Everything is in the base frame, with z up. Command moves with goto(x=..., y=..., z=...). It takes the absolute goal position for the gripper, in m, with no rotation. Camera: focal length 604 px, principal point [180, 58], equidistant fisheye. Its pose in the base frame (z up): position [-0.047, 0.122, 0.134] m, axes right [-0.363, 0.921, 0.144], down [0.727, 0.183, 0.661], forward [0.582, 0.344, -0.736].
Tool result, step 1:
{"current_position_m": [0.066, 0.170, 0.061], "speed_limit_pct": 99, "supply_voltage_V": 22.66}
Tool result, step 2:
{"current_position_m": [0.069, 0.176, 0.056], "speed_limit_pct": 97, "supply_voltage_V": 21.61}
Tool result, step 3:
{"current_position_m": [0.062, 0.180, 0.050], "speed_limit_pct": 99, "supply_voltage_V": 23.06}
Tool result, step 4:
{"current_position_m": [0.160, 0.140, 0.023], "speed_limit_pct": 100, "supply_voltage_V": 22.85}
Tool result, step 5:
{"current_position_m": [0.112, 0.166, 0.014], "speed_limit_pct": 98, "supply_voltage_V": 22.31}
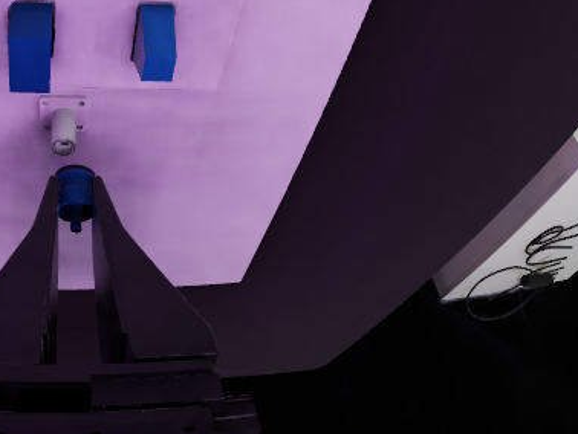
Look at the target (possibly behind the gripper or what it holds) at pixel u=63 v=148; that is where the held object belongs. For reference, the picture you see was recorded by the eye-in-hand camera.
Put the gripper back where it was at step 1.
goto(x=0.066, y=0.170, z=0.061)

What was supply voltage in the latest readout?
22.31 V
